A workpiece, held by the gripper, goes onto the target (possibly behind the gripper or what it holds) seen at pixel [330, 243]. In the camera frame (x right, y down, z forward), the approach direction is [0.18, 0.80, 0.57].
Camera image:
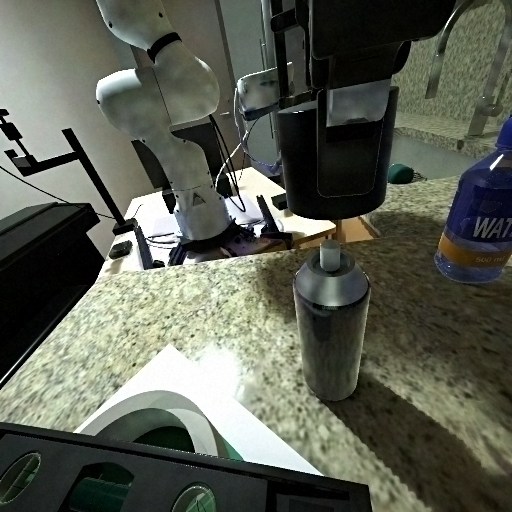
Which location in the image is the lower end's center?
(333, 198)

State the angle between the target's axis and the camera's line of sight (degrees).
56.2

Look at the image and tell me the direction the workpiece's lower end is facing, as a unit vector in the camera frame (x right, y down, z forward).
[0.19, 0.80, 0.56]

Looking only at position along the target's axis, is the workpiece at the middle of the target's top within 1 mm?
No

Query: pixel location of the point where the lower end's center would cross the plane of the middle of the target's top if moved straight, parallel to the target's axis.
(332, 238)

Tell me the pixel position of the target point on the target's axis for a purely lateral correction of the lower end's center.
(330, 203)

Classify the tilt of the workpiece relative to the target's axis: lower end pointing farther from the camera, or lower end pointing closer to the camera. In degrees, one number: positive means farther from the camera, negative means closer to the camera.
-0.2

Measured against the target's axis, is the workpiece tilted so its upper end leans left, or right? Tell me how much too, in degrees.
0.8 degrees left

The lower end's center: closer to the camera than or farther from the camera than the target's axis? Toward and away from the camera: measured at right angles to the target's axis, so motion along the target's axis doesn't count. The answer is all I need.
Farther

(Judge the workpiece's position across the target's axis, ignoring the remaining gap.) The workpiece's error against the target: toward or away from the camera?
Away

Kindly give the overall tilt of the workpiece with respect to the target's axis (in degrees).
0.8
